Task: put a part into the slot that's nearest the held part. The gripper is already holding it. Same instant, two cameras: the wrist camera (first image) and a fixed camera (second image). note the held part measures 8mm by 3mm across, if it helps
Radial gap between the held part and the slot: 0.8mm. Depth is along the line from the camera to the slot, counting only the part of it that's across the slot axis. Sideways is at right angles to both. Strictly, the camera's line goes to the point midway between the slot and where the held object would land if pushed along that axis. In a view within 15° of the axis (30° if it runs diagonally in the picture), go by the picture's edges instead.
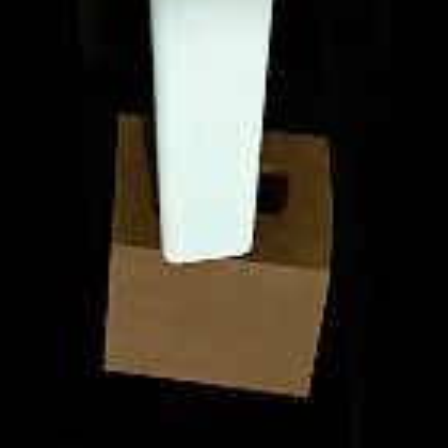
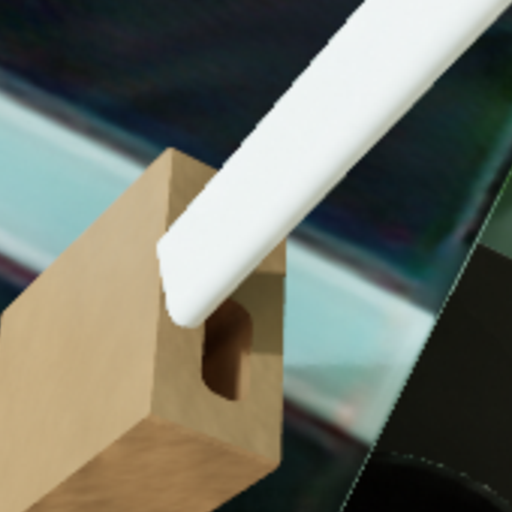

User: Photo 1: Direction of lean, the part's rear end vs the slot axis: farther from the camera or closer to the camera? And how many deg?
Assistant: Closer, 5.3°
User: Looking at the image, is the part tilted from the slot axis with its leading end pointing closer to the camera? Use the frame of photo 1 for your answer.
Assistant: No
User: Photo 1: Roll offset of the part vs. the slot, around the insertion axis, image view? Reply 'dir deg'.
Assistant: ccw 14.0
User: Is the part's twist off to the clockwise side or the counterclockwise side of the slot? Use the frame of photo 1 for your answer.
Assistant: counterclockwise
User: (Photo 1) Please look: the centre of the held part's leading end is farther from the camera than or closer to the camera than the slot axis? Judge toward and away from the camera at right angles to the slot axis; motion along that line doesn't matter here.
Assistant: Closer
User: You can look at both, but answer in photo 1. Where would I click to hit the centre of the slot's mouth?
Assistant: x=237, y=185
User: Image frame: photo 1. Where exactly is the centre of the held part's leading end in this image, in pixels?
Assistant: x=206, y=240
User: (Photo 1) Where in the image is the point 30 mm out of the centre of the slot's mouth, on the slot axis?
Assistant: x=251, y=18
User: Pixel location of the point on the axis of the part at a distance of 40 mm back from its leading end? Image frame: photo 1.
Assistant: x=210, y=54
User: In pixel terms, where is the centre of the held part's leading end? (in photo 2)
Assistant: x=180, y=282
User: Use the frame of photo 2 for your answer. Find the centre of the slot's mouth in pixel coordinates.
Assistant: x=227, y=347
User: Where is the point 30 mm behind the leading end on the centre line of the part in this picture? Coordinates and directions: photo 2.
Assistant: x=399, y=40
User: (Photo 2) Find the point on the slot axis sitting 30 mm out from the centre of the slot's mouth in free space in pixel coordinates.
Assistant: x=481, y=148
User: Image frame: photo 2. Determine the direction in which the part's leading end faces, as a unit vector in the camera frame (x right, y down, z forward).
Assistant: [-0.54, 0.46, 0.70]
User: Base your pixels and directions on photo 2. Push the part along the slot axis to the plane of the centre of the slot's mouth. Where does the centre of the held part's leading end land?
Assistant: x=163, y=296
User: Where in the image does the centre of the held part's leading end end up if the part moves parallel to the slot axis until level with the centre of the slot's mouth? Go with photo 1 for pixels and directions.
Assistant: x=206, y=252
